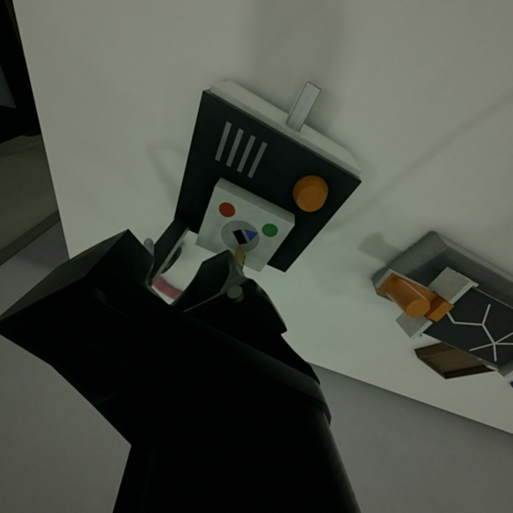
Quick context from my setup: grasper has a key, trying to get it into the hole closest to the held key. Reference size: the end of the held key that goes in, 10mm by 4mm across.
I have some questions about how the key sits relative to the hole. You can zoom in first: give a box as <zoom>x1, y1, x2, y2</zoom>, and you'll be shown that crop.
<zoom>180, 200, 280, 300</zoom>
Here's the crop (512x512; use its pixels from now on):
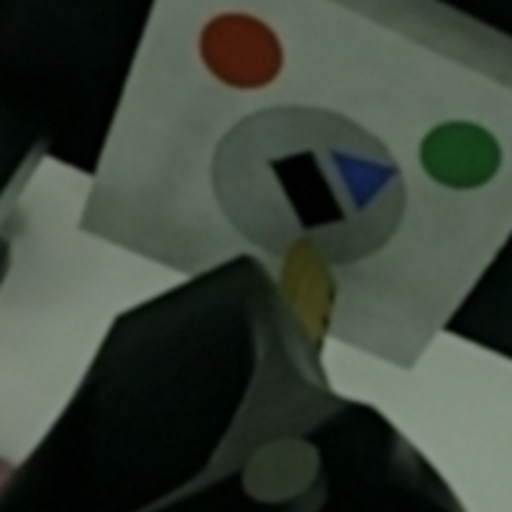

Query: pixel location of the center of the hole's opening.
(307, 190)

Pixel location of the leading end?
(316, 255)

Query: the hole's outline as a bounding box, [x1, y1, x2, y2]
[273, 153, 341, 225]

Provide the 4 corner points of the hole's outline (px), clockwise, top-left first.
(273, 163), (310, 153), (341, 217), (305, 225)

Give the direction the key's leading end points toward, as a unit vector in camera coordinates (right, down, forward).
[0.11, -0.64, 0.76]

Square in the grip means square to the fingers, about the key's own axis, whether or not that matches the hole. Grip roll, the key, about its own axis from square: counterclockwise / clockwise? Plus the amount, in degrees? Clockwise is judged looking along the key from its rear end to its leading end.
0.7 degrees clockwise

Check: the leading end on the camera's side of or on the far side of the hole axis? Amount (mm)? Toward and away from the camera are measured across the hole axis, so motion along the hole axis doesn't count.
9.7 mm to the far side

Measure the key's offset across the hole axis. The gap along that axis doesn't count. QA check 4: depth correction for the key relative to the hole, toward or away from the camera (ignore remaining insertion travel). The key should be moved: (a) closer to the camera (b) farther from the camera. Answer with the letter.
a

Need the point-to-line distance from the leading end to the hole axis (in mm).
10.5
